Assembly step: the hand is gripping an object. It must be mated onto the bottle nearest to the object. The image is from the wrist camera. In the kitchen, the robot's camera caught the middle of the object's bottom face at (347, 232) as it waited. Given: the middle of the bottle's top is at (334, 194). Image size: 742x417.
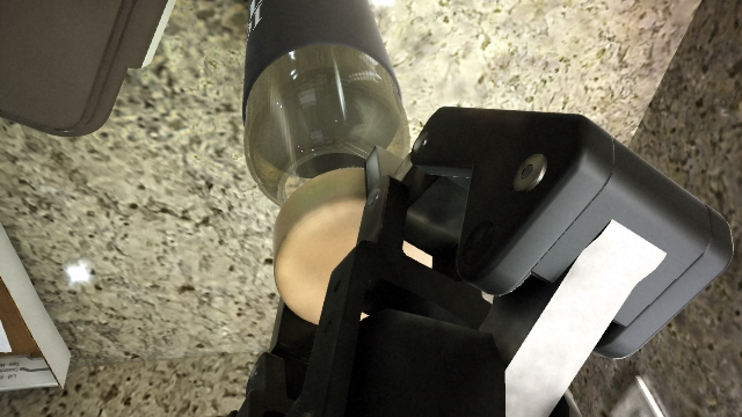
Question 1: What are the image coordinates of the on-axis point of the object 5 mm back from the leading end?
(350, 241)
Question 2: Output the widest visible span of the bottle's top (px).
114 px
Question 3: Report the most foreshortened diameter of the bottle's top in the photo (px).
86 px
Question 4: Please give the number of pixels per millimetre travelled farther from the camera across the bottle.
2.1
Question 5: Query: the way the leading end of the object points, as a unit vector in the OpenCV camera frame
[-0.19, -0.50, 0.84]
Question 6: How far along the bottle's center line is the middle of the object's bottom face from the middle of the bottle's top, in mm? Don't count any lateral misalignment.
19.2 mm
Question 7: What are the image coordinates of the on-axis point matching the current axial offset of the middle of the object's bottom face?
(340, 232)
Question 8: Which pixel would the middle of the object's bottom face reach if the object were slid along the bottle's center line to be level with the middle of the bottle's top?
(341, 195)
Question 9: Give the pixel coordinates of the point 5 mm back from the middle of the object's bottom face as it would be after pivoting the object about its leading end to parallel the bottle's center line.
(349, 243)
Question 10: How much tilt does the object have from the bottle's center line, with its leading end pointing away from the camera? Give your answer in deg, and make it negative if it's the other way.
+12
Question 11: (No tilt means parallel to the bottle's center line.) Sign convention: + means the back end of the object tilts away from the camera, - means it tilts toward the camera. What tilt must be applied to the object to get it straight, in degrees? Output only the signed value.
+12
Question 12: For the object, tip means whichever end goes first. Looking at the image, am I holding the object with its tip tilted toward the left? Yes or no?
Yes
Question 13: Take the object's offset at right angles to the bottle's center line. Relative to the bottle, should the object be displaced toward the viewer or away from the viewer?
Toward the viewer
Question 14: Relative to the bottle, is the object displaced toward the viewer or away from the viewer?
Away from the viewer
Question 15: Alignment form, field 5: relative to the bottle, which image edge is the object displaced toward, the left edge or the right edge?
Right edge
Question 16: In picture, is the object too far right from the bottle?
Yes
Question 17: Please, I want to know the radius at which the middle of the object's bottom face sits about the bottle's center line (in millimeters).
2.7 mm
